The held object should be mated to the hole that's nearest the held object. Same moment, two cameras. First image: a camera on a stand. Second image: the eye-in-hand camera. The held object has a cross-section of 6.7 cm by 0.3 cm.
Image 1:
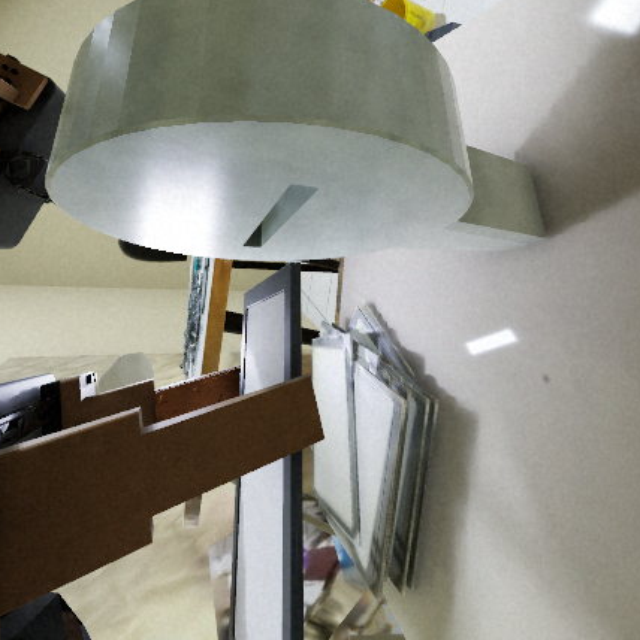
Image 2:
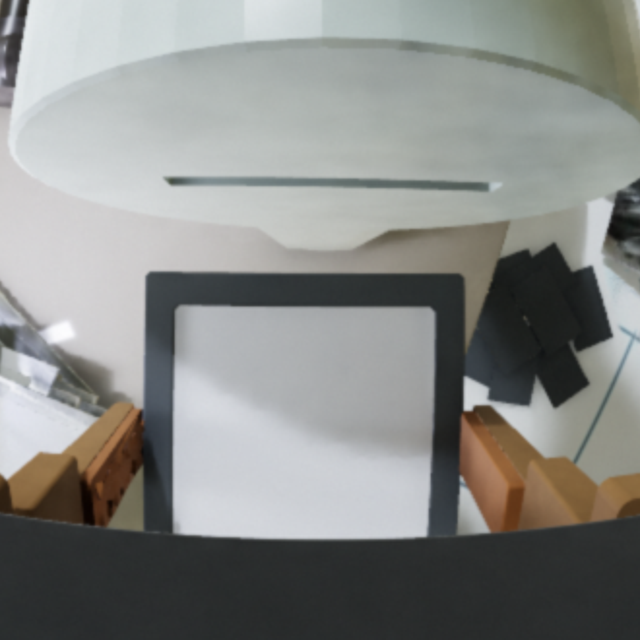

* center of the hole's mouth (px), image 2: (334, 182)
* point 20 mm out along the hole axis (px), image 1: (270, 280)
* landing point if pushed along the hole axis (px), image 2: (307, 182)
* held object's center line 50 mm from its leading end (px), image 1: (262, 445)
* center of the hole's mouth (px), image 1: (271, 224)
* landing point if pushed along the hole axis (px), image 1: (267, 228)
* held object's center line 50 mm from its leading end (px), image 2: (301, 510)
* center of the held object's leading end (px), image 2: (305, 273)
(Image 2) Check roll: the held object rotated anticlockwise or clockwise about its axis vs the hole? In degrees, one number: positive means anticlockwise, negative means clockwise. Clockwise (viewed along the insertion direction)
0
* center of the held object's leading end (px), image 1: (266, 280)
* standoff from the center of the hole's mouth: 19 mm
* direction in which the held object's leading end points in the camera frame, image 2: [0.02, -0.99, 0.12]
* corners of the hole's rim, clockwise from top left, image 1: (290, 184), (319, 187), (260, 247), (242, 246)
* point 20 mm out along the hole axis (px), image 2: (333, 277)
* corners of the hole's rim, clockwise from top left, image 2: (162, 176), (503, 183), (492, 191), (170, 185)
